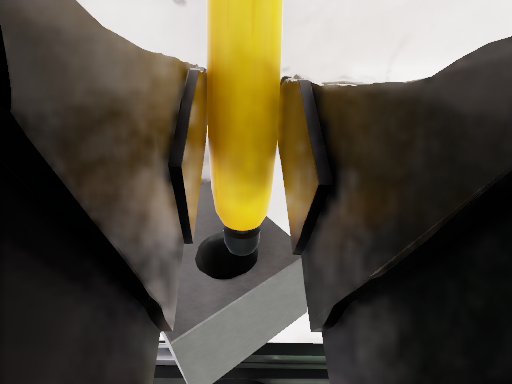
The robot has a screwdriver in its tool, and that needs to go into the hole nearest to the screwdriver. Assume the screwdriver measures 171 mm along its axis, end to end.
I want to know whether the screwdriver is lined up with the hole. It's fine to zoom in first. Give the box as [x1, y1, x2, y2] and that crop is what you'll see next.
[110, 60, 410, 360]
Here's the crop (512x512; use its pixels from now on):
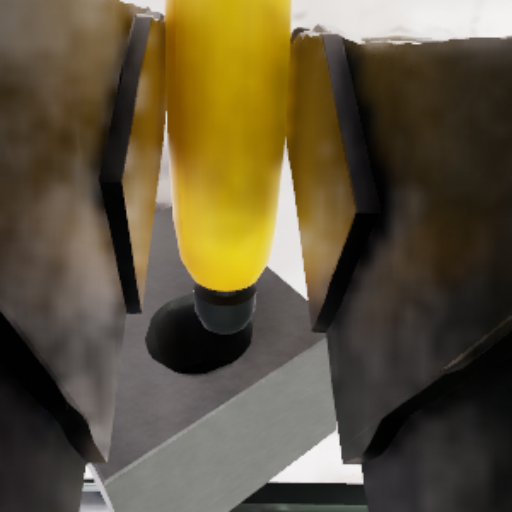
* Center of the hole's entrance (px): [199, 329]
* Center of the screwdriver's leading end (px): [224, 322]
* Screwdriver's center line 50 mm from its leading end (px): [228, 78]
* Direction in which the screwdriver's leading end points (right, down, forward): [-0.03, 0.87, 0.49]
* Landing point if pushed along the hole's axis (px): [227, 340]
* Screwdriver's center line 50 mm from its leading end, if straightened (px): [195, 93]
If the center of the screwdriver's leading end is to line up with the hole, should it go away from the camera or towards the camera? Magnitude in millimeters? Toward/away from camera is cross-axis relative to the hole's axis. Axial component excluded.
Away, 4.4 mm
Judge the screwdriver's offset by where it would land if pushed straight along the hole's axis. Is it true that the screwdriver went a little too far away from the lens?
No
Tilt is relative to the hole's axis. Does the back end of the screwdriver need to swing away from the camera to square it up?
No
